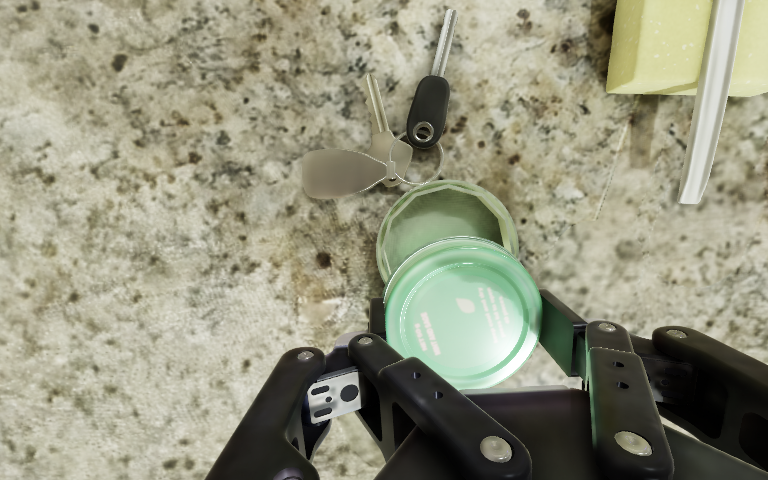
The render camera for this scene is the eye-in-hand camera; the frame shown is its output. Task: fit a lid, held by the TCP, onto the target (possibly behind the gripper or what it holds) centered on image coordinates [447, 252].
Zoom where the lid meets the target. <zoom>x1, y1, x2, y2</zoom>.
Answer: <zoom>210, 50, 640, 480</zoom>
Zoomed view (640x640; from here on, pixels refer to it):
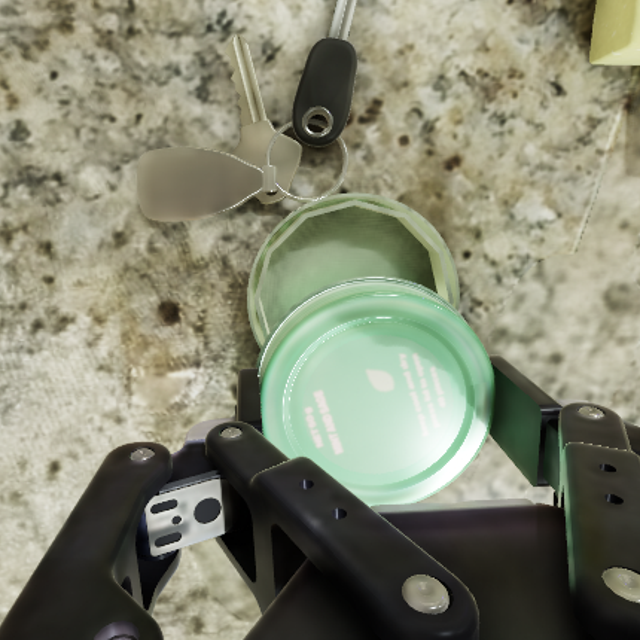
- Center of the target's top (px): [353, 300]
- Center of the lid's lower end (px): [367, 386]
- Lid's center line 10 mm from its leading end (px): [374, 401]
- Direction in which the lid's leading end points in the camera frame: [-0.01, -0.23, 0.97]

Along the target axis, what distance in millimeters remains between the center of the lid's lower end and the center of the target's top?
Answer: Can't tell exactly when looking along the axis: about 0 to 14 mm. A look from the side would settle it.
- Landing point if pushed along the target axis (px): [365, 382]
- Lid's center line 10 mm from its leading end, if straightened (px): [373, 398]

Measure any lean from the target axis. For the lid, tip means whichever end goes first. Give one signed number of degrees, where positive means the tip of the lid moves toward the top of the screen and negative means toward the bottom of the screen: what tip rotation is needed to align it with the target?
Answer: -4.6

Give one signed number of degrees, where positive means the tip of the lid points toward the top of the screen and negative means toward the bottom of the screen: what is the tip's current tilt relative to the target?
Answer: 4.6

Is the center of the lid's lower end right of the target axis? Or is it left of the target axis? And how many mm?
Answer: Right, 4.5 mm

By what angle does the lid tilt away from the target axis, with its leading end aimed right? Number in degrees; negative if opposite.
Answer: -1.9

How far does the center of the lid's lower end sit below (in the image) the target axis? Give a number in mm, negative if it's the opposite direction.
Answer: 27.1

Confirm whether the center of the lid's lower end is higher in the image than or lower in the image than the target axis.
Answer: Lower
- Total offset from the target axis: 27.4 mm
